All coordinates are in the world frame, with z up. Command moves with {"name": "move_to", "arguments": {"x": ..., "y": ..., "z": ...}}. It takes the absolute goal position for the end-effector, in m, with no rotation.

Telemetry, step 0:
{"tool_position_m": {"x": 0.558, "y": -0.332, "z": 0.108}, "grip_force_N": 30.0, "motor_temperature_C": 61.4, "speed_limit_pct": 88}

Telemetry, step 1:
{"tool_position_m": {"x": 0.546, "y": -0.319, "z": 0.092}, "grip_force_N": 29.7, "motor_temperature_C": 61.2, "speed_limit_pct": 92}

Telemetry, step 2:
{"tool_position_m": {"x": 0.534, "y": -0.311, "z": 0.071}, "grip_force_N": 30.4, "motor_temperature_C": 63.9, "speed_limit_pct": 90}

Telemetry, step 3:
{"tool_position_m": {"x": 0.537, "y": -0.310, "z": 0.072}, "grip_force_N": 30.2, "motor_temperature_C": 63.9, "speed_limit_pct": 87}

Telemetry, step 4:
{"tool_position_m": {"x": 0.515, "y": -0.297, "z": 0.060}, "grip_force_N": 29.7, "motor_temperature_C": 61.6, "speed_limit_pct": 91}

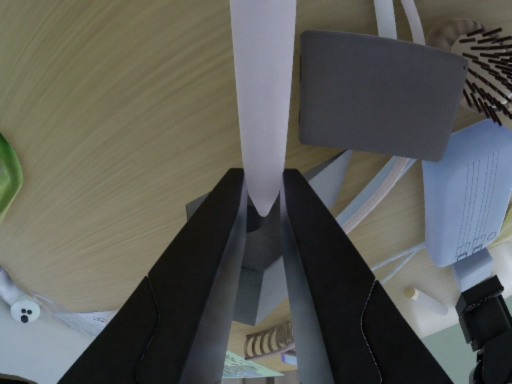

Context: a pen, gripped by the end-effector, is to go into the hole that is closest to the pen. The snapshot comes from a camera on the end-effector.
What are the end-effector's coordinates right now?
{"x": 0.515, "y": -0.297, "z": 0.060}
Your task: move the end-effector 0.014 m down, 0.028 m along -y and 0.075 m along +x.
{"name": "move_to", "arguments": {"x": 0.590, "y": -0.325, "z": 0.046}}
